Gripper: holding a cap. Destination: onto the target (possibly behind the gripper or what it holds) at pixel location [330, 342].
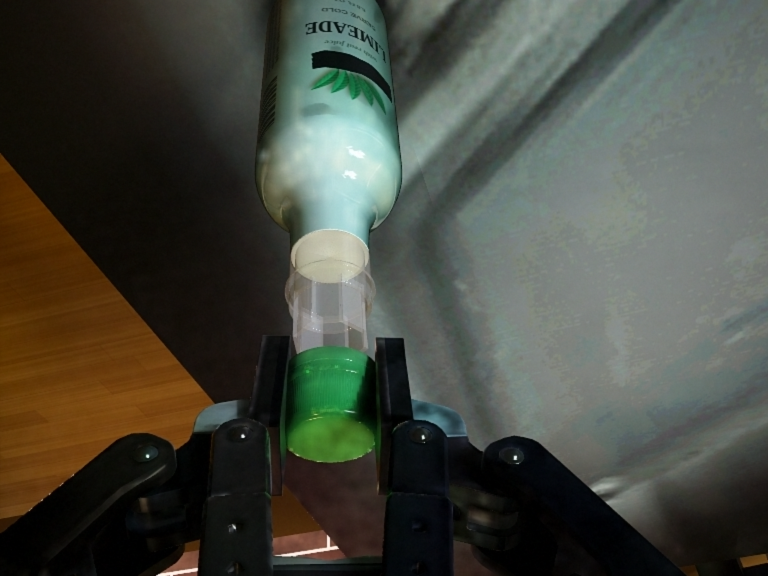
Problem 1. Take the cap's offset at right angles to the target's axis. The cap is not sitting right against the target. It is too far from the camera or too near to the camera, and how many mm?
Too far from the camera, by 2.0 mm.
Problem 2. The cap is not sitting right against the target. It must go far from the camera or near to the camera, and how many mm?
Near to the camera, by 2.0 mm.
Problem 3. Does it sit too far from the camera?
Yes.
